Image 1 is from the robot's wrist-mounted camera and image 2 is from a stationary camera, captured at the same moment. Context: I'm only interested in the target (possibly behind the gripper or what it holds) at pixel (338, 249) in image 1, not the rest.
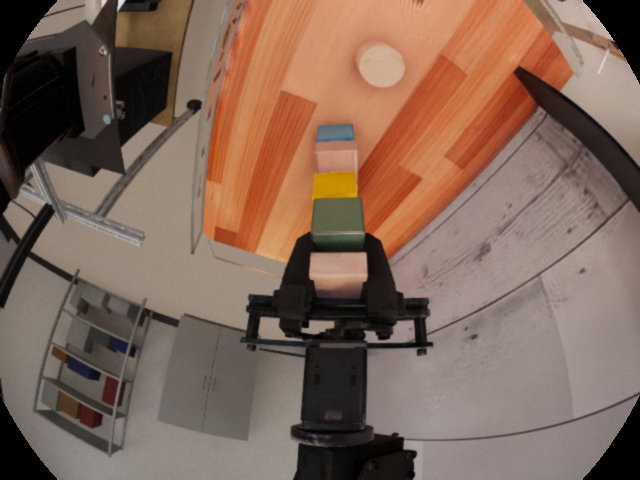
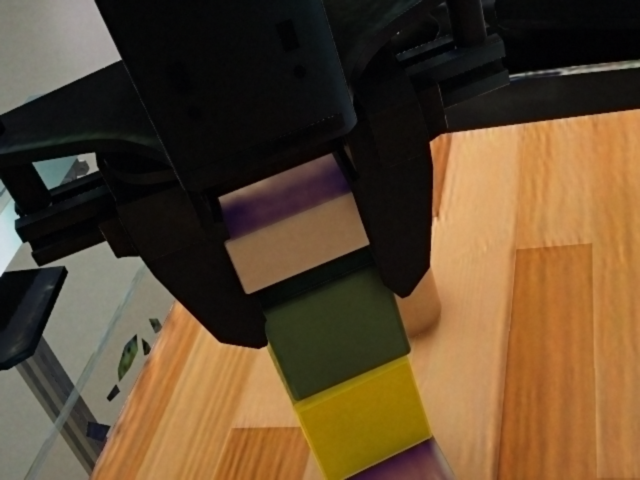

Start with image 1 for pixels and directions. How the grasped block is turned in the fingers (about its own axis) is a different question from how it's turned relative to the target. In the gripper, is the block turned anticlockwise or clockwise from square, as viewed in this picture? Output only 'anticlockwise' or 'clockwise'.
anticlockwise
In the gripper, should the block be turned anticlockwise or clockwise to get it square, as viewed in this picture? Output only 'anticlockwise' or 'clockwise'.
clockwise
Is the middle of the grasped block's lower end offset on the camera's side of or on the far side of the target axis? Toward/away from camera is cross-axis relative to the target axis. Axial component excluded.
far side
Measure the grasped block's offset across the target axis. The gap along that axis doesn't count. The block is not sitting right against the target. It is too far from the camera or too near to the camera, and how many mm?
Too far from the camera, by 4.7 mm.
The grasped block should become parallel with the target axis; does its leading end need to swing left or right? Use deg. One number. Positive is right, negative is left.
0
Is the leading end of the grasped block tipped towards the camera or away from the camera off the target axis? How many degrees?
1° towards
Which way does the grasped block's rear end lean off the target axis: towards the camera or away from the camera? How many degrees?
1° away
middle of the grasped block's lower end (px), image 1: (339, 265)
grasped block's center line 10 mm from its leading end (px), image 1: (338, 281)
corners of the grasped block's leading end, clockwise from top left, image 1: (310, 251), (366, 251), (363, 278), (315, 277)
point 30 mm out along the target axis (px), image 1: (338, 295)
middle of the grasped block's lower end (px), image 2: (297, 231)
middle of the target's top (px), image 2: (302, 250)
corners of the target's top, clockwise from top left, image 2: (228, 242), (344, 194), (384, 258), (255, 313)
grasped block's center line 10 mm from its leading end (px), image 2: (283, 195)
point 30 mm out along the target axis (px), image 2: (260, 140)
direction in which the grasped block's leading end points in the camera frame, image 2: [0.28, 0.75, 0.59]
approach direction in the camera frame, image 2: [0.28, 0.77, 0.58]
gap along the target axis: 8.5 mm
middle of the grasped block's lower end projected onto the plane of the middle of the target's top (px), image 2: (308, 261)
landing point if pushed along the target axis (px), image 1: (339, 253)
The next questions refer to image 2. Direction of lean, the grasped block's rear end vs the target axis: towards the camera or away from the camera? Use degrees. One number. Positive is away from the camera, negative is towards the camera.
-1
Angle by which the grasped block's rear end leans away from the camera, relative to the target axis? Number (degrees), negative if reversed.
-1
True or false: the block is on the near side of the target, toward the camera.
True
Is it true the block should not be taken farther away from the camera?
No
